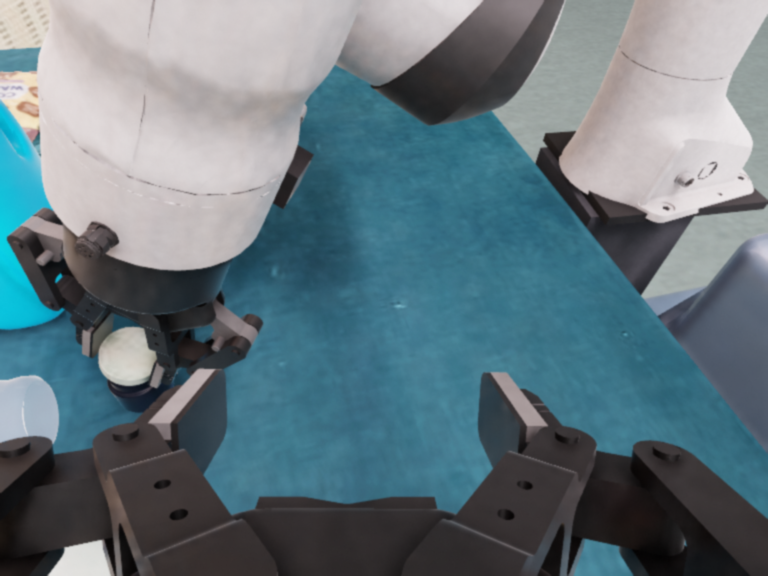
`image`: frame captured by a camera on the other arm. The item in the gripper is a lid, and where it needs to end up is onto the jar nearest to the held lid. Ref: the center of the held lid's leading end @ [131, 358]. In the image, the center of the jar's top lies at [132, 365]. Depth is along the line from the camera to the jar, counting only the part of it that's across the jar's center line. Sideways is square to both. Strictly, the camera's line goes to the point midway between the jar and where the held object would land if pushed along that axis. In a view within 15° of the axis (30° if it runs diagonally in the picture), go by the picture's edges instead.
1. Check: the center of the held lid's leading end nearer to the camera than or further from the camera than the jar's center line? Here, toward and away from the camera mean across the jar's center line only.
nearer
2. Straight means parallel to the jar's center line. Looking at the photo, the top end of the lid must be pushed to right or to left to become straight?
left
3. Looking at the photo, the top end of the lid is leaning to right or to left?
right
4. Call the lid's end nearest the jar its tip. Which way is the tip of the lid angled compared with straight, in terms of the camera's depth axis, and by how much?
Away from the camera, 21°
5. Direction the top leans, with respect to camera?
Toward the camera.
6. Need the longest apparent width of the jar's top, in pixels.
54 px
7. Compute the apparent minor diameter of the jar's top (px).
37 px
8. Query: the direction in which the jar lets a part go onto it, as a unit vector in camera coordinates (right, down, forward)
[-0.05, 0.66, 0.75]
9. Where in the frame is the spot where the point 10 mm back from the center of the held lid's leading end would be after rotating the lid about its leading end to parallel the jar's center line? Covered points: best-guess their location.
[126, 350]
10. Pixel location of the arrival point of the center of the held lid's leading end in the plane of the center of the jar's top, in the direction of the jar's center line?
[136, 366]
